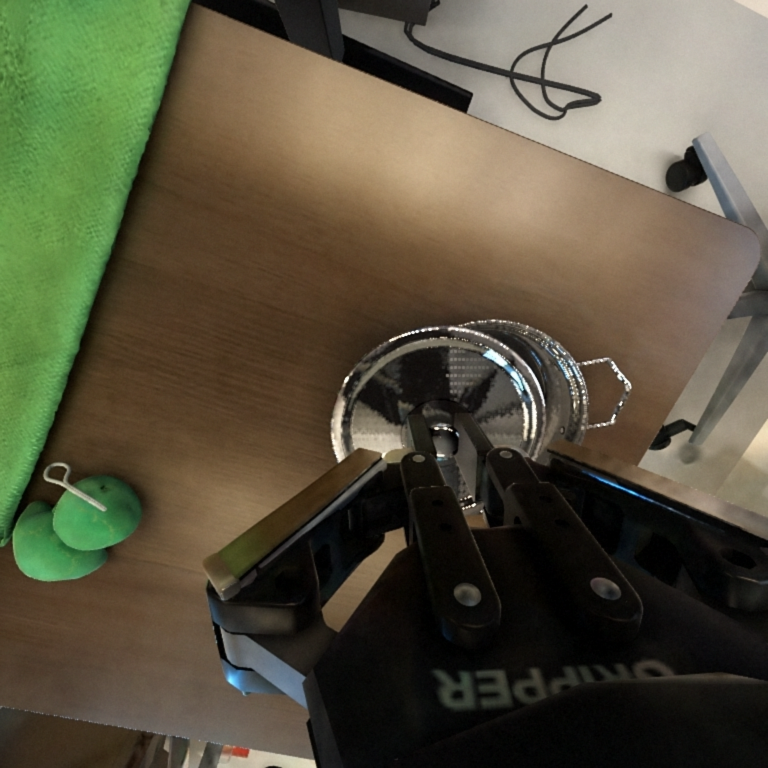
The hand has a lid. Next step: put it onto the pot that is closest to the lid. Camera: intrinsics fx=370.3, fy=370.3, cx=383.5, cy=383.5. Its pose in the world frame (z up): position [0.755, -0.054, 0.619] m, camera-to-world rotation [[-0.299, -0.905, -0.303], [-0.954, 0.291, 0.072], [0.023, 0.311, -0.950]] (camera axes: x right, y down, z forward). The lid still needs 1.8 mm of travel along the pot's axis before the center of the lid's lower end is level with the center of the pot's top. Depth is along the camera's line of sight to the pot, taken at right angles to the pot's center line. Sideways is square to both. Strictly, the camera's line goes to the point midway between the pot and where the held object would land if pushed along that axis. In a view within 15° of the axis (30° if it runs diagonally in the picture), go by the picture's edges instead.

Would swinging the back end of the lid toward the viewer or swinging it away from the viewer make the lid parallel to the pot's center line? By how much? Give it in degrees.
1° toward

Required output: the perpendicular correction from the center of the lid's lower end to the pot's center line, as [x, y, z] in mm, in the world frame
[-5.3, -21.1, 0.0]

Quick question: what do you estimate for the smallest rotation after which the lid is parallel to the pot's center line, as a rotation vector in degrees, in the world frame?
[1, 1, 0]

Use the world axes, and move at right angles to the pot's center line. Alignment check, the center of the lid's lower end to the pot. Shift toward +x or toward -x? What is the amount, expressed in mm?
5 mm -x

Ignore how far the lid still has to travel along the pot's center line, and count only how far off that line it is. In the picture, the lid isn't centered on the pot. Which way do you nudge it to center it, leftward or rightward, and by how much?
Rightward, 20 mm

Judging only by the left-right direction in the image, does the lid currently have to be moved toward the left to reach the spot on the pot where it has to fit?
No
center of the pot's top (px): (482, 426)
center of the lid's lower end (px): (437, 430)
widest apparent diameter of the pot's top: 216 px
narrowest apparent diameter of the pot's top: 190 px
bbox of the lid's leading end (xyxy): [331, 324, 543, 517]
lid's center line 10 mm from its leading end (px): (440, 440)
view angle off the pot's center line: 29°
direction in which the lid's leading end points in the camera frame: [-0.01, -0.33, 0.94]
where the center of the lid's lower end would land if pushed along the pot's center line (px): (436, 429)
